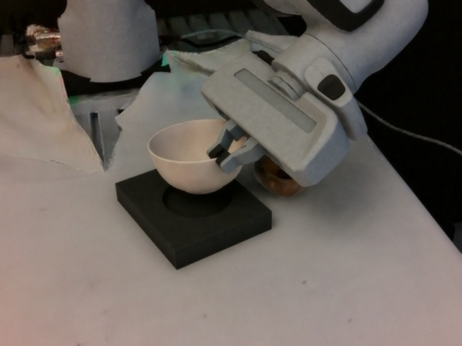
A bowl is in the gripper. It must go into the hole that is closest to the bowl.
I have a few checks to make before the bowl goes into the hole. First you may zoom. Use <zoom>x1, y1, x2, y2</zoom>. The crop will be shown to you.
<zoom>120, 100, 280, 260</zoom>
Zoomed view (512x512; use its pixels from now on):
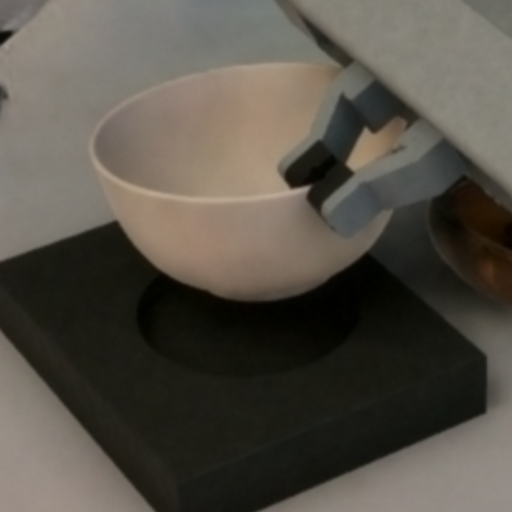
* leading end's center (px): x=267, y=266
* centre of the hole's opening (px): x=248, y=307
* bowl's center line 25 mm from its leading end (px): x=260, y=207
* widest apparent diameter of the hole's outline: 224 px
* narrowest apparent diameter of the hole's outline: 132 px
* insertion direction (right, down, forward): [0.02, 0.83, 0.56]
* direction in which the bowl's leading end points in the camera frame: [0.08, 0.88, 0.46]
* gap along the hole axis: 10.6 mm
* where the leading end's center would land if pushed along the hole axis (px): x=268, y=289
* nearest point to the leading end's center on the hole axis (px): x=247, y=284
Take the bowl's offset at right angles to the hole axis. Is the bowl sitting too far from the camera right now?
Yes
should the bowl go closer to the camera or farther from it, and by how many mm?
closer to the camera, 10.8 mm
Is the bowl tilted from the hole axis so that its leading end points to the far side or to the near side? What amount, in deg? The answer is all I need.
7.2° to the near side
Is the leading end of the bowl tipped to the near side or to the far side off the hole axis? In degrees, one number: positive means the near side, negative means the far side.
7.2
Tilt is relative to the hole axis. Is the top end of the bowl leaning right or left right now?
Left
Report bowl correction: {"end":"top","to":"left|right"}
{"end":"top","to":"right"}
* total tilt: 7.8°
